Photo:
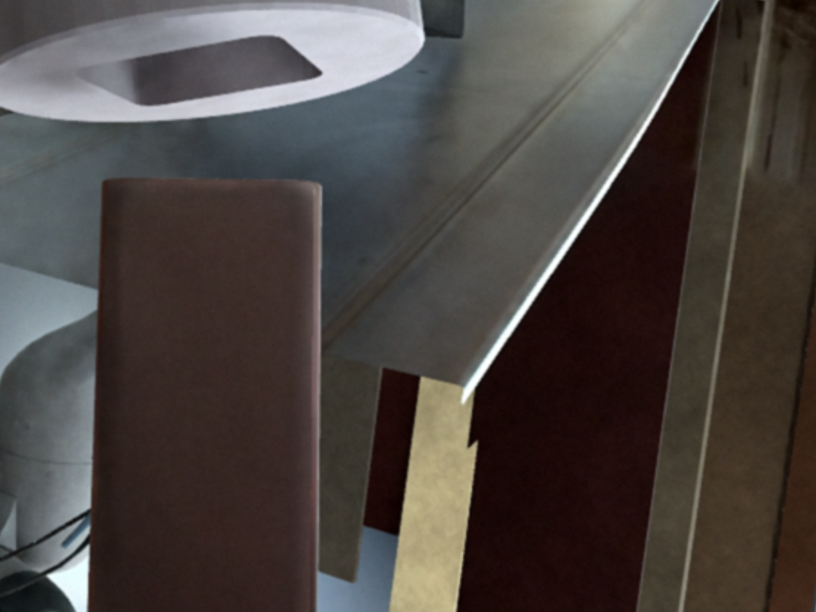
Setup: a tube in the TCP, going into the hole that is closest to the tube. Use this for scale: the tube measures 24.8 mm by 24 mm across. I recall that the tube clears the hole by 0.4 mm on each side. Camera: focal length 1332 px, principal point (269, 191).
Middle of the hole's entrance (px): (203, 73)
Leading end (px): (215, 195)
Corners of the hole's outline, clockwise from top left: (63, 70), (275, 32), (328, 76), (144, 108)
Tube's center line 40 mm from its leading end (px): (208, 550)
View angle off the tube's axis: 81°
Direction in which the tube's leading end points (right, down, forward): [0.01, -0.99, 0.15]
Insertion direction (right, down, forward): [-0.11, -0.98, 0.14]
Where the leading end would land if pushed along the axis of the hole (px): (201, 71)
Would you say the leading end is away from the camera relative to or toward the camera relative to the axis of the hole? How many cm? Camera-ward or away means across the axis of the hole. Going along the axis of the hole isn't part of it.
Toward, 0.2 cm
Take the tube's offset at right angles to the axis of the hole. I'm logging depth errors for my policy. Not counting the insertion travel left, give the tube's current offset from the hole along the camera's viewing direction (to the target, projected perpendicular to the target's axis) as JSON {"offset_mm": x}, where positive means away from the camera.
{"offset_mm": -2}
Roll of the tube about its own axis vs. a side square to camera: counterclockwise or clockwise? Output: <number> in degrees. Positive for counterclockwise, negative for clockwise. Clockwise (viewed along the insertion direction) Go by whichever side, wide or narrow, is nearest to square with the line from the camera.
+3
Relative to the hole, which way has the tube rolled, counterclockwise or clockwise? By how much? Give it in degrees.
Clockwise, 15°
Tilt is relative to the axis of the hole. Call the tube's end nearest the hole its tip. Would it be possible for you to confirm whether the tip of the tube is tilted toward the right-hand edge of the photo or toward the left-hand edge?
It is tilted toward the right-hand edge.
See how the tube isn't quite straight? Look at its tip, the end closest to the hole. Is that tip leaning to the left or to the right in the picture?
Right
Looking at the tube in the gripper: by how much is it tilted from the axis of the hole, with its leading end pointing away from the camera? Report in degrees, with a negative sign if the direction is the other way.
+1
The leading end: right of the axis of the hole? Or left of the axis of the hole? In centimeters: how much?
0.0 cm
